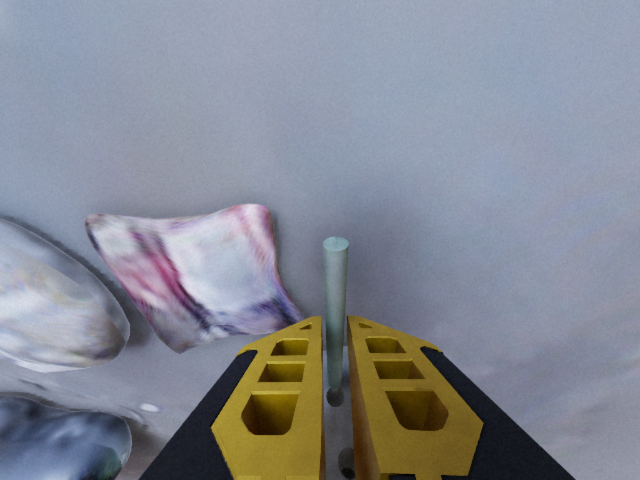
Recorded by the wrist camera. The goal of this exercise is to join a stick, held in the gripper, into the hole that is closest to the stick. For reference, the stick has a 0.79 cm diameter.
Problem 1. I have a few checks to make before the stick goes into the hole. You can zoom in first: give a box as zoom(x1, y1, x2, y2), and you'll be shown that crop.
zoom(280, 360, 380, 460)
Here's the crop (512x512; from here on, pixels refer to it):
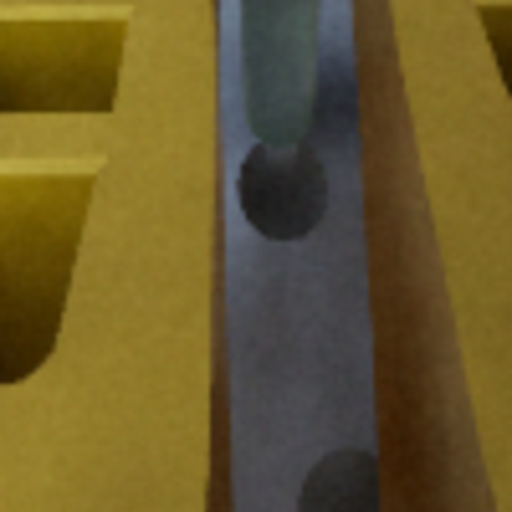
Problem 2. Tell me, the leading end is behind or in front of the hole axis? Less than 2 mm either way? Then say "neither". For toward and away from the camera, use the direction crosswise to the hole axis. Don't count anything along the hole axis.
Behind
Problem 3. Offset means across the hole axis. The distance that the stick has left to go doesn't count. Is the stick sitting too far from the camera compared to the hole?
Yes
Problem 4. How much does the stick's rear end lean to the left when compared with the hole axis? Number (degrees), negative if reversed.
-1
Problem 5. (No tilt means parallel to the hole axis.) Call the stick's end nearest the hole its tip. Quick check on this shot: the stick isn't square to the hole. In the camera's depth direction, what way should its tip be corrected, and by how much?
Toward the camera, 4°
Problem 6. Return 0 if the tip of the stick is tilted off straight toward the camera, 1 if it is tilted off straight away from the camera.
1
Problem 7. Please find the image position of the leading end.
(278, 106)
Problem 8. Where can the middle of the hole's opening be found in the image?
(282, 186)
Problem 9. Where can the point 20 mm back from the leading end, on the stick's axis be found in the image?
(279, 19)
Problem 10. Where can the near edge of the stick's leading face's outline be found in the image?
(280, 148)
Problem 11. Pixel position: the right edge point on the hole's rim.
(328, 186)
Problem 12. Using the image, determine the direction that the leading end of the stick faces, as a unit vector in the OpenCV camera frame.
[0.04, 0.83, 0.56]
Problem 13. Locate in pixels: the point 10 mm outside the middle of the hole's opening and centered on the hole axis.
(280, 139)
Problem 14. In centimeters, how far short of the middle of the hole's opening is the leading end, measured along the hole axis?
0.08 cm
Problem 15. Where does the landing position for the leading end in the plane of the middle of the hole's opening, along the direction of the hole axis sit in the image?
(278, 110)
